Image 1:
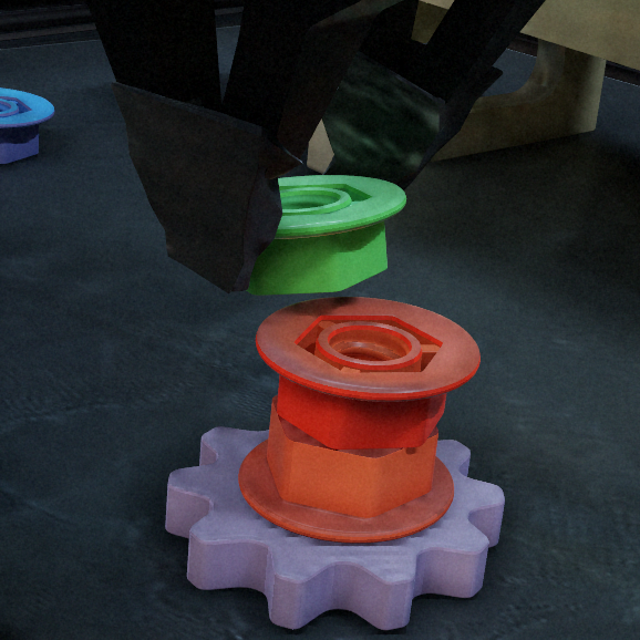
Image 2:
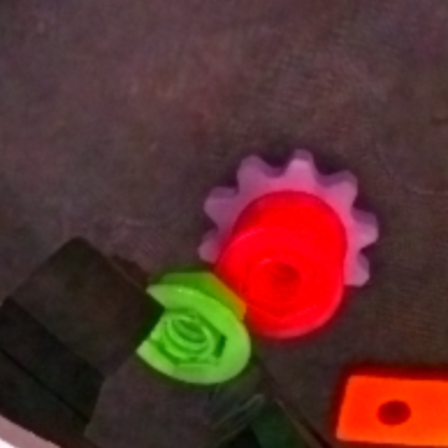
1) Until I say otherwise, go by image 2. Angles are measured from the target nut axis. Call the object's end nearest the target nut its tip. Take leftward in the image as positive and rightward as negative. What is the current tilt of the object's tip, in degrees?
-4.3°
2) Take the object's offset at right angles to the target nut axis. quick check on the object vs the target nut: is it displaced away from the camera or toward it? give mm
away from the camera, 12.1 mm
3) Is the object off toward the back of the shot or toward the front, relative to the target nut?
Toward the back
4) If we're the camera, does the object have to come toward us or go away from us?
toward us
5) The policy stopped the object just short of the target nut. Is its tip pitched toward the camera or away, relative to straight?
Its tip is pitched toward the camera.
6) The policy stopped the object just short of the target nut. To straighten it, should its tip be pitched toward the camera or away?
Its tip should be pitched away from the camera.
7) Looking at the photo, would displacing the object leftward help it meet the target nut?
No
